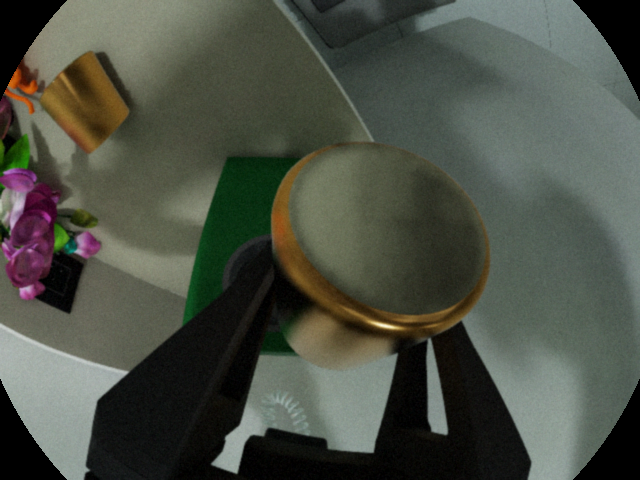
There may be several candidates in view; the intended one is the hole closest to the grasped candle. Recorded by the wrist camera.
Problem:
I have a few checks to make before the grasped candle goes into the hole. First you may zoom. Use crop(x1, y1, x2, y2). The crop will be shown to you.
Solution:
crop(150, 120, 510, 480)
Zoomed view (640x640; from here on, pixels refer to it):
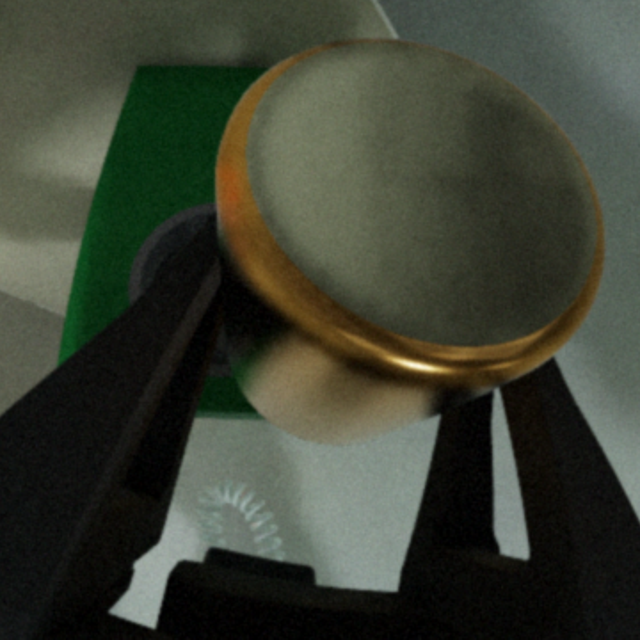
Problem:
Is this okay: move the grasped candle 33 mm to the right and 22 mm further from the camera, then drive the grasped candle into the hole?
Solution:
Not yet. That move goes the wrong way. Move the grasped candle 33 mm to the left and 22 mm further from the camera. Then push it straight in.
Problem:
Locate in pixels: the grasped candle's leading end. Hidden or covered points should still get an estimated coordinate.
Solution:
(338, 333)
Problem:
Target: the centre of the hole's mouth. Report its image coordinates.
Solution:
(222, 281)
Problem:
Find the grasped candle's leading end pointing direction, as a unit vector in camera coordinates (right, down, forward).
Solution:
[-0.10, 0.54, 0.84]
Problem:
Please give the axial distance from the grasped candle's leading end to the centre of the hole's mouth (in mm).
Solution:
31
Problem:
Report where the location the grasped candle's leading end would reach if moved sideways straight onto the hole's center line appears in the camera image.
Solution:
(216, 231)
